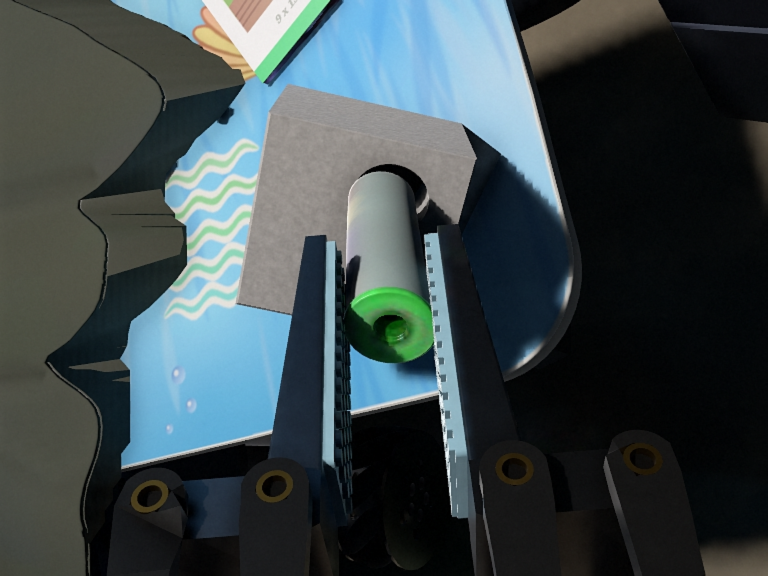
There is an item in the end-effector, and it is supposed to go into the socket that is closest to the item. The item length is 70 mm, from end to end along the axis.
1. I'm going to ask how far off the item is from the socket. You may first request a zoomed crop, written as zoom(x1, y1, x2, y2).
zoom(280, 120, 530, 370)
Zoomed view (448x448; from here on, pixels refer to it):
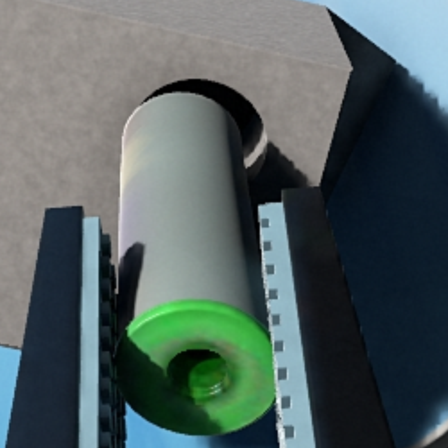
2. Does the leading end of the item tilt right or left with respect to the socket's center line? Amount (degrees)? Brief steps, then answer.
Leading end at (181, 139)
50 mm back along its center line: (188, 298)
If it were straight, that would be at (181, 248)
The difference has a component of 6.8 px right
At about 7.65 px/mm, that's 6.8 / 7.65 = 0.9 mm
Its tail end leans asin(0.9 / 50) = 1° that way, so its leading end points left
Final answer: 1° left
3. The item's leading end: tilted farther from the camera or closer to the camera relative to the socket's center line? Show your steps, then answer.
If it were straight, the item would be seen about 16° from end-on
It's seen about 25° from end-on
Its tail end leans 25 - 16 = 9° farther from the camera, so its leading end points closer to the camera
Final answer: Closer
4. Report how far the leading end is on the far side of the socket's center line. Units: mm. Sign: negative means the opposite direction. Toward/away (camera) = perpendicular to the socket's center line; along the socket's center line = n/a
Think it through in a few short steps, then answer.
Leading end at (181, 139), socket at (197, 142)
Gap along the axis ≈ 3.7 mm
Pushed straight in, it lands at (181, 133)
Its miss has a component of 9.5 px closer to the camera
Scale that way ≈ 5.92 px/mm
Offset = 9.5 / 5.92 = 1.6 mm
Final answer: -1.6
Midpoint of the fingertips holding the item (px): (190, 283)
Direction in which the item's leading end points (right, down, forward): [-0.02, -0.51, 0.86]
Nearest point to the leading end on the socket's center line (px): (198, 148)
